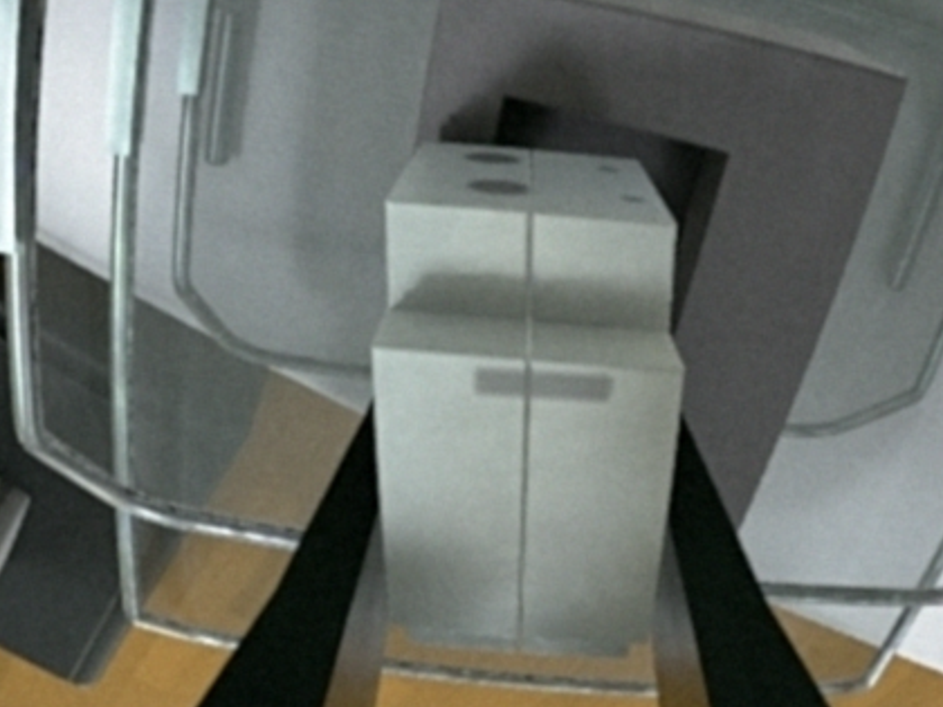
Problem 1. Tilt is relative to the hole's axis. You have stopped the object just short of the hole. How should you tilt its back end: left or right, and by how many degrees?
Right, 3.8°
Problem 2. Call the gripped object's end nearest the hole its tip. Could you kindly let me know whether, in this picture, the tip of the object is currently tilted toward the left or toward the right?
The tip is tilted toward the right.
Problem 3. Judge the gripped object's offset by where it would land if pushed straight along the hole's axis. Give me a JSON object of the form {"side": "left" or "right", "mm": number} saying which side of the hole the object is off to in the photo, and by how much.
{"side": "left", "mm": 7.8}
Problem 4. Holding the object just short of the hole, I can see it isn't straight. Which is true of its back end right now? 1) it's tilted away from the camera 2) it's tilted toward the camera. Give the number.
2
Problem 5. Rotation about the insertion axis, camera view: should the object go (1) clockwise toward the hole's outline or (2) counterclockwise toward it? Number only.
1
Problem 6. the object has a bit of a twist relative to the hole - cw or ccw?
ccw
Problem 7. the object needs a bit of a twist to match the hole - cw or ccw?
cw
